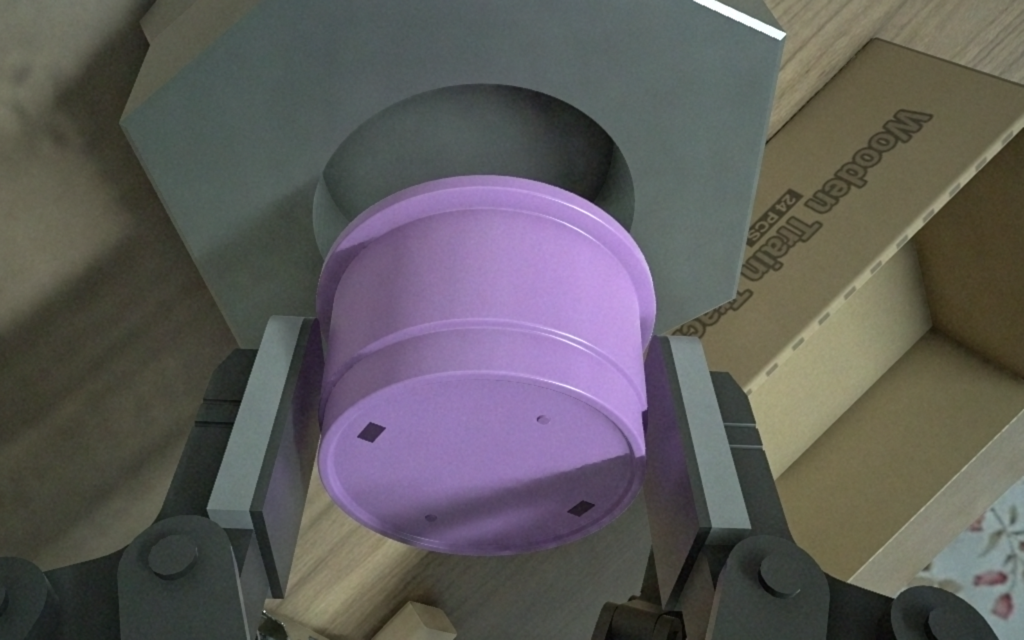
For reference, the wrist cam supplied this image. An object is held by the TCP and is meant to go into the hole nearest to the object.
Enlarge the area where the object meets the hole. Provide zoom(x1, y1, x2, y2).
zoom(90, 0, 680, 590)
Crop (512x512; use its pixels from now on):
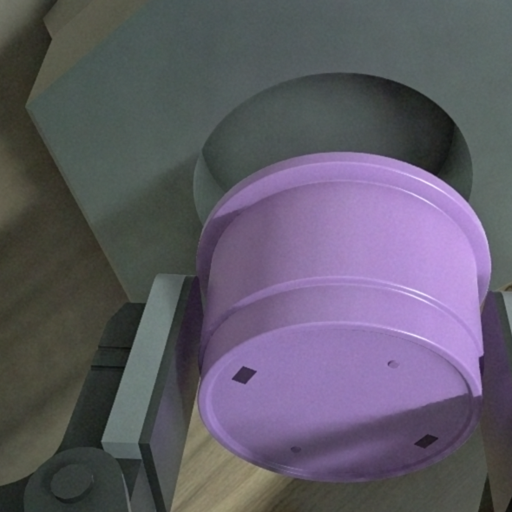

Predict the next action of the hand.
Swing the object's tail end 6 degrees right and 3 degrees to the far side, pivoting on its leading end. Move the object 3.4 mm to the near side. Then guide it straight in.
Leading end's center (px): [344, 270]
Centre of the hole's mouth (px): [335, 196]
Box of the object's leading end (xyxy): [198, 151, 489, 357]
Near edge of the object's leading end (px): [331, 151]
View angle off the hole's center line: 41 degrees
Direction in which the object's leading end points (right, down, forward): [0.00, -0.72, 0.70]
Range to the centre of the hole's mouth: 14.7 cm
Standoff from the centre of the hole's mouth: 18.7 mm
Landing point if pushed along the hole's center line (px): [337, 208]
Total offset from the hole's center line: 3.4 mm
